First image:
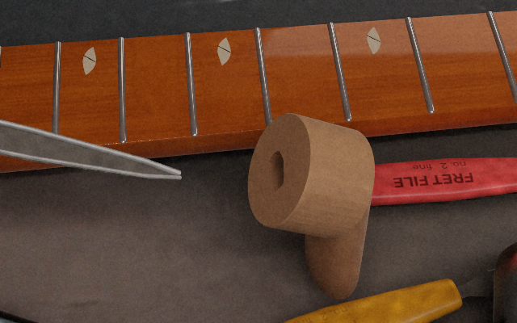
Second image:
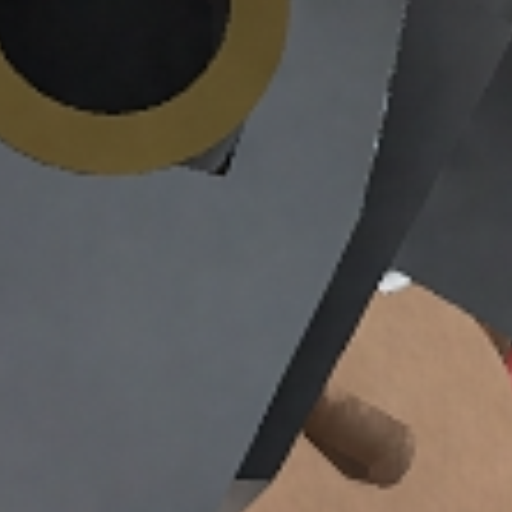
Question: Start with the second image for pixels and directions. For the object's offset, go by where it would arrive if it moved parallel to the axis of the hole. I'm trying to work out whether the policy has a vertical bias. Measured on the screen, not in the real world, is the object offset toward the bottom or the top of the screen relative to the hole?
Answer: Top
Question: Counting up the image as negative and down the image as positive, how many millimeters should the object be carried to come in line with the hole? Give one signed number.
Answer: +5.3 mm
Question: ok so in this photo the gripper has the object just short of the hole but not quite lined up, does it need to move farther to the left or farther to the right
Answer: farther to the right
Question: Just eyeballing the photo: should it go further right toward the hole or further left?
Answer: It should go further right.
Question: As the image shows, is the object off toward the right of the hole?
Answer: No
